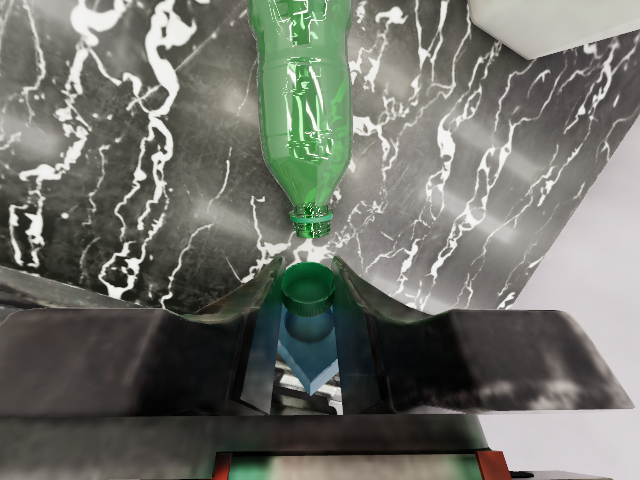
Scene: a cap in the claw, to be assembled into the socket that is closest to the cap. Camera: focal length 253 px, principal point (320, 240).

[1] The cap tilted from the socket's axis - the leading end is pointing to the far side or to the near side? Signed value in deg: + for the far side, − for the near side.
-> 1.8
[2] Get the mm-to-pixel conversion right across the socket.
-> 1.5
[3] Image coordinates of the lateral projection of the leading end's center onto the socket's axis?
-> (309, 283)
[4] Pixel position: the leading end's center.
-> (308, 296)
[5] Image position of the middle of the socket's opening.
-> (309, 319)
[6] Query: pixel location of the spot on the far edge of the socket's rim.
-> (309, 299)
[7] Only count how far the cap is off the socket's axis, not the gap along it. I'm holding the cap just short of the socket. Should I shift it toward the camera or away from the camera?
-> I should shift it away from the camera.
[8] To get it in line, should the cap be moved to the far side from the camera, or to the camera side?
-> To the far side from the camera, 9.4 mm.
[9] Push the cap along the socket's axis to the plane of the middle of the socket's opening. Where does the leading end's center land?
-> (308, 331)
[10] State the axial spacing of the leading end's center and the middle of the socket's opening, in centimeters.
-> 3.50
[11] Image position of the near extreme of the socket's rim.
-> (309, 342)
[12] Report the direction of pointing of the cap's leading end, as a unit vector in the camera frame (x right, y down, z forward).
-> [-0.04, 0.78, 0.63]
